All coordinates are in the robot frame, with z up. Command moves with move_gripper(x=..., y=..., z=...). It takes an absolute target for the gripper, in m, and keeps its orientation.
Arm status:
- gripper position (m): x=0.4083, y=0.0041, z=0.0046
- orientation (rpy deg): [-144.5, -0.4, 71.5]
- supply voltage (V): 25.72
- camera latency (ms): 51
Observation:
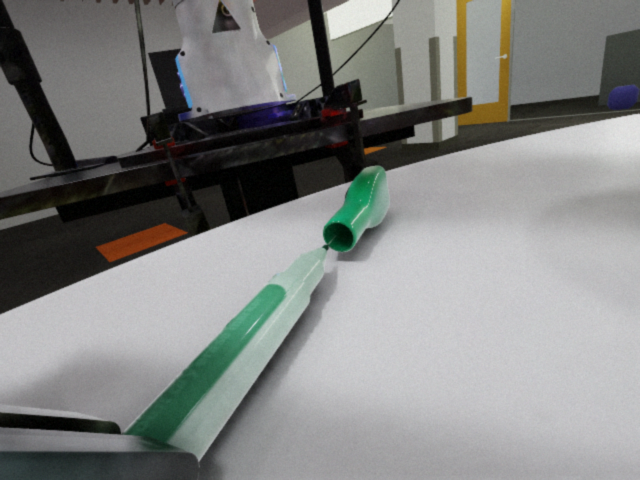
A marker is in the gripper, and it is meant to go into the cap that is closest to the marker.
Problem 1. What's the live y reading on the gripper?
0.0041
